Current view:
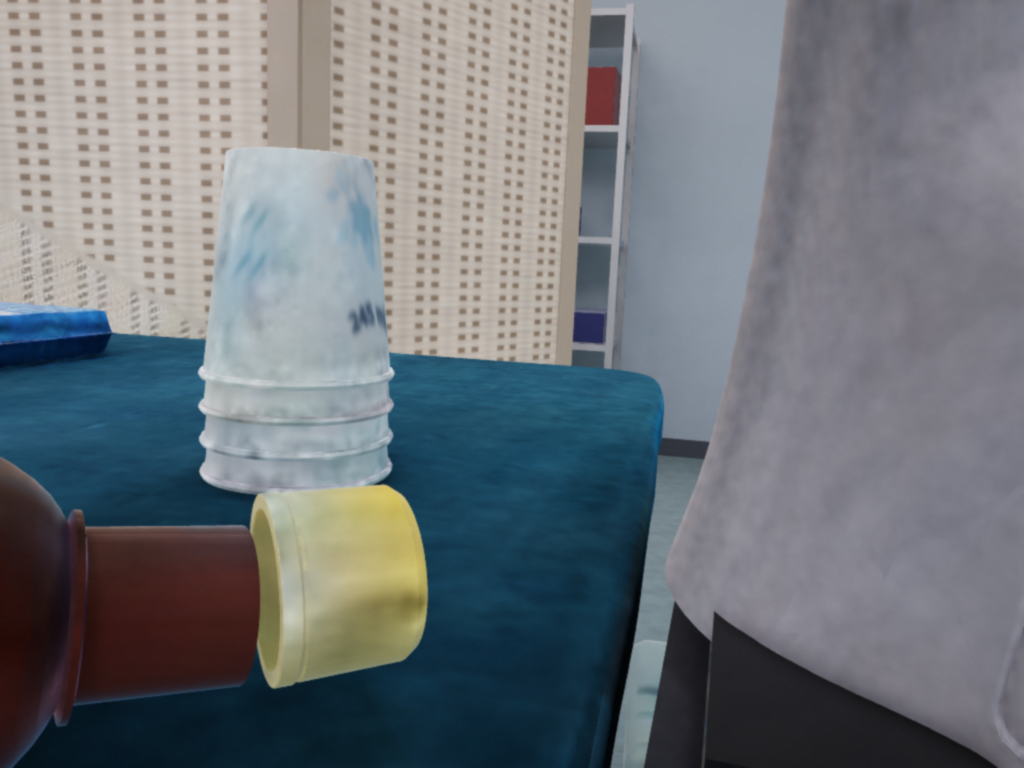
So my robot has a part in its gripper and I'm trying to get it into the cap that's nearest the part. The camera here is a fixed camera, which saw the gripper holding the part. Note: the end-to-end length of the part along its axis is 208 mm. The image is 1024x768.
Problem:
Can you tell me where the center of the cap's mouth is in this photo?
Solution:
(264, 588)
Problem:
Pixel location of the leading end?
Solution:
(239, 603)
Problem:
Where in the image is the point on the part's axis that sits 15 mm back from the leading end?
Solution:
(138, 611)
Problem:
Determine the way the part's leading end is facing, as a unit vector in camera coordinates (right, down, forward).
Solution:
[0.84, 0.08, 0.54]
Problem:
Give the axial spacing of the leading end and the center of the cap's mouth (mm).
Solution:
4.0
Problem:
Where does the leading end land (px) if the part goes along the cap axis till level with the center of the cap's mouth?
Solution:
(265, 600)
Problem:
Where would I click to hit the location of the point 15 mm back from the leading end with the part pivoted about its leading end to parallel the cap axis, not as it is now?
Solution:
(137, 619)
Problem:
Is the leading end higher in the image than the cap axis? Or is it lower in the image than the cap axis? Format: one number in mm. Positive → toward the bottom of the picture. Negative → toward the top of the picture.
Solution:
1.8
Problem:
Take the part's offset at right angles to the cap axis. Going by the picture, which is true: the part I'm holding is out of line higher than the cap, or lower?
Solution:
lower
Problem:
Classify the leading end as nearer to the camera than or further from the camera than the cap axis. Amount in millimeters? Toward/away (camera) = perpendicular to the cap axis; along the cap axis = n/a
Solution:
0.2 mm nearer
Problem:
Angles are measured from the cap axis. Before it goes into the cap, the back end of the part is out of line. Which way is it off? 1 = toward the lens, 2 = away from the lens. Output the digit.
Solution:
1
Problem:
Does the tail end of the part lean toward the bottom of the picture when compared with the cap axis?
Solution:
No
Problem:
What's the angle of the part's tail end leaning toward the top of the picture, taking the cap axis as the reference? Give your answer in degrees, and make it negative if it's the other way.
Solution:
5
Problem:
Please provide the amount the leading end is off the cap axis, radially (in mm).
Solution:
1.8
